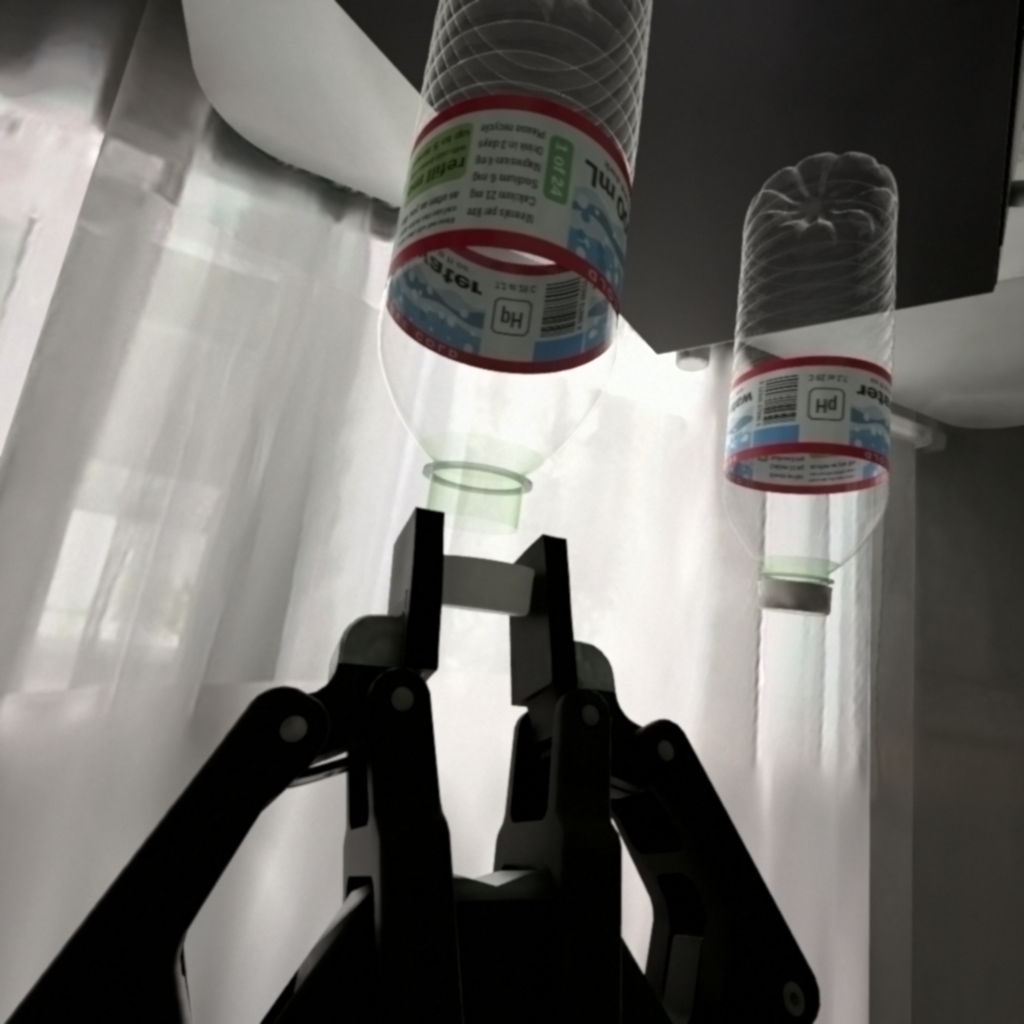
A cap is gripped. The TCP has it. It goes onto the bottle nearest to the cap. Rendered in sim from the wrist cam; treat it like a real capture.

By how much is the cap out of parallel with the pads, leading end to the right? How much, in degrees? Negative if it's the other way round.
0

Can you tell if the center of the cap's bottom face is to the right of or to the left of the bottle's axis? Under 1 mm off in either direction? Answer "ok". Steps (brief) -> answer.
Leading end at [479, 564], bottle at [477, 482]
Gap along the axis ≈ 20.4 mm
Pushed straight on, it lands at [491, 485]
Its miss has a component of 14.2 px to the right
Scale that way ≈ 3.92 px/mm
Offset = 14.2 / 3.92 = 3.6 mm
Answer: Right

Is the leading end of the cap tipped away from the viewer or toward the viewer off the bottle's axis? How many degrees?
1° away

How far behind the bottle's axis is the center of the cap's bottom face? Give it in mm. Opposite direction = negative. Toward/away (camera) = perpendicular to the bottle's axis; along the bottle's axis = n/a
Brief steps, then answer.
Leading end at [479, 564], bottle at [477, 482]
Gap along the axis ≈ 20.4 mm
Pushed straight on, it lands at [491, 485]
Its miss has a component of 0.6 px away from the viewer
Scale that way ≈ 0.9 px/mm
Offset = 0.6 / 0.9 = 0.7 mm
Answer: 0.7

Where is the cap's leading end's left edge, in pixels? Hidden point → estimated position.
[424, 556]

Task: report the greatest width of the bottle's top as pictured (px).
112

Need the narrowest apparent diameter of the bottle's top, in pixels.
26

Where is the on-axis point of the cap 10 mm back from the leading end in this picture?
[473, 604]

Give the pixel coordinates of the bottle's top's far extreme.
[476, 494]

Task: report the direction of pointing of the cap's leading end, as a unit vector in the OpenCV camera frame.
[0.12, -0.97, 0.21]

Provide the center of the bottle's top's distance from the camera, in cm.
14.5 cm

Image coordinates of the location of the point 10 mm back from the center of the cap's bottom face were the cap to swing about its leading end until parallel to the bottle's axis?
[473, 604]
